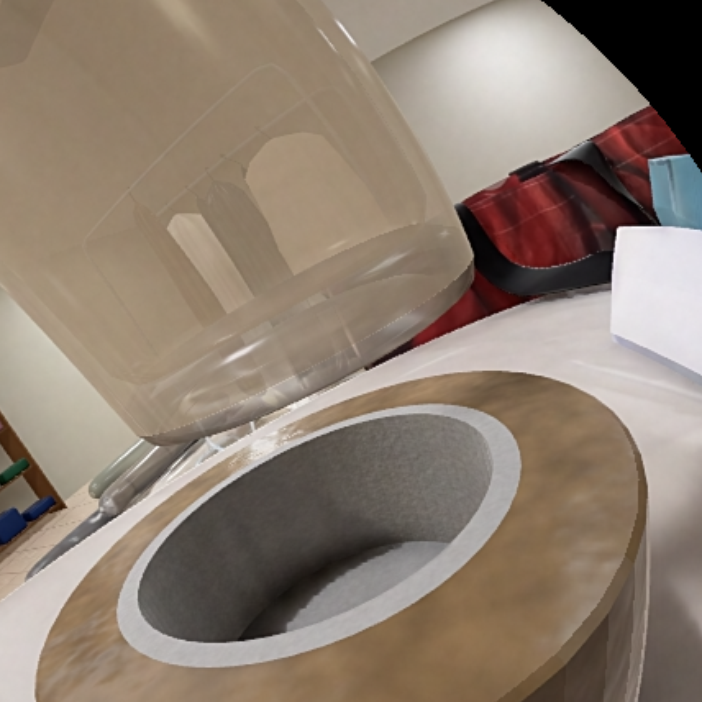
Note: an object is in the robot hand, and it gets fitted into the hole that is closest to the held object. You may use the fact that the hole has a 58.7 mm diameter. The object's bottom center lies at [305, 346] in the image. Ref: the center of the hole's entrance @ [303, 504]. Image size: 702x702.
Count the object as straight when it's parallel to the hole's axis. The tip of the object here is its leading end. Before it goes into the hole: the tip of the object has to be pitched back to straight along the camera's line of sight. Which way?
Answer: Toward the lens
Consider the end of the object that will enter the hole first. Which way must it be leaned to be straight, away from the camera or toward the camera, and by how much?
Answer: Toward the camera, 3°
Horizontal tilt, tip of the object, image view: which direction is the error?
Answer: Right
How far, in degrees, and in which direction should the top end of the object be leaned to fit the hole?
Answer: 2° to the right
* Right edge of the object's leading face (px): [456, 268]
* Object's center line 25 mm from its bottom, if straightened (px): [207, 192]
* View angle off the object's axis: 80°
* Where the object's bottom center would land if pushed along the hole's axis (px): [366, 473]
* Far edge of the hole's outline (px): [287, 449]
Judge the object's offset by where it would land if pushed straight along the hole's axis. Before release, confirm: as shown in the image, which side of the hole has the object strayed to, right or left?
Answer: Right
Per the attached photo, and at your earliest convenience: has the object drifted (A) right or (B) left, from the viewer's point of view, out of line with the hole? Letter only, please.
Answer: A
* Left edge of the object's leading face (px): [151, 435]
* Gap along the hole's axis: 20.7 mm
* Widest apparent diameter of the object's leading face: 368 px
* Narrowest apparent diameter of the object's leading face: 79 px
